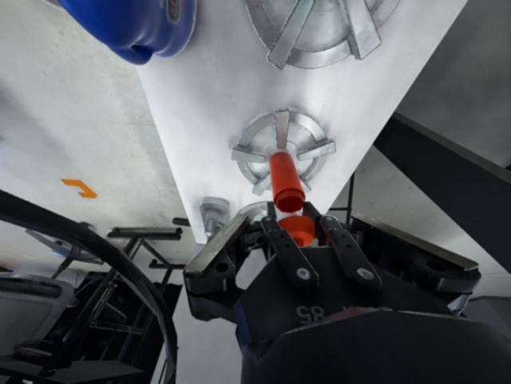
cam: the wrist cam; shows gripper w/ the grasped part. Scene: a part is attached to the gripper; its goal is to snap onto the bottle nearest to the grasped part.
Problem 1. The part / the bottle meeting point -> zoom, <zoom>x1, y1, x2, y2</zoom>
<zoom>240, 160, 350, 270</zoom>
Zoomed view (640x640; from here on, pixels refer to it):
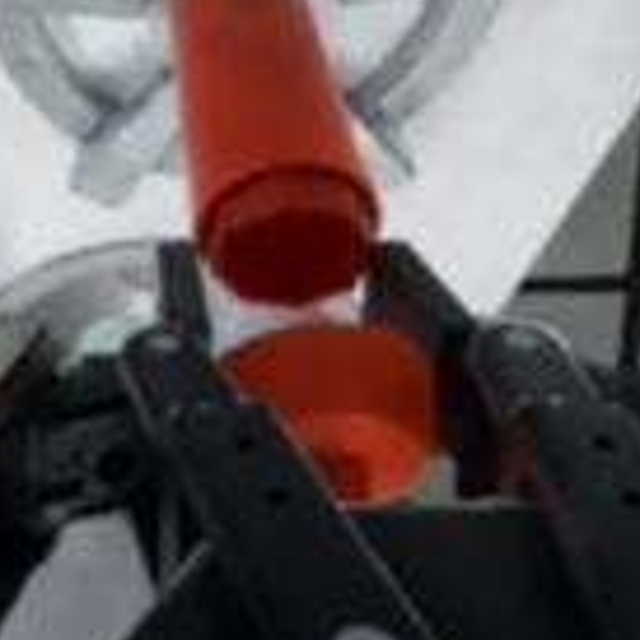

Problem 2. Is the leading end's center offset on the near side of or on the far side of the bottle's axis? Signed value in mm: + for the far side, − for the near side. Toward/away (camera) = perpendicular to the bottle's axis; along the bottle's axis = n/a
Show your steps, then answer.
Leading end at [310, 391], bottle at [292, 262]
Gap along the axis ≈ 30.5 mm
Pushed straight on, it lands at [287, 242]
Its miss has a component of 19.9 px to the near side
Scale that way ≈ 3.68 px/mm
Offset = 19.9 / 3.68 = 5.4 mm
Final answer: -5.4

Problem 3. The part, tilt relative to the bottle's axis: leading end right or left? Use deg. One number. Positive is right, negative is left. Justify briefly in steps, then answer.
Leading end at [310, 391]
10 mm back along its center line: [321, 450]
If it were straight, that would be at [320, 450]
The difference has a component of 1.8 px right
At about 7.11 px/mm, that's 1.8 / 7.11 = 0.3 mm
Its back end leans asin(0.3 / 10) = 2° that way, so its leading end points left
Final answer: -2

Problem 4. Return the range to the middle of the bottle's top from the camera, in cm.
16.9 cm

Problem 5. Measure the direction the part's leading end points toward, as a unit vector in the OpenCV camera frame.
[0.02, -0.70, 0.72]

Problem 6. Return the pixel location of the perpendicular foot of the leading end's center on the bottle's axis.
[315, 409]
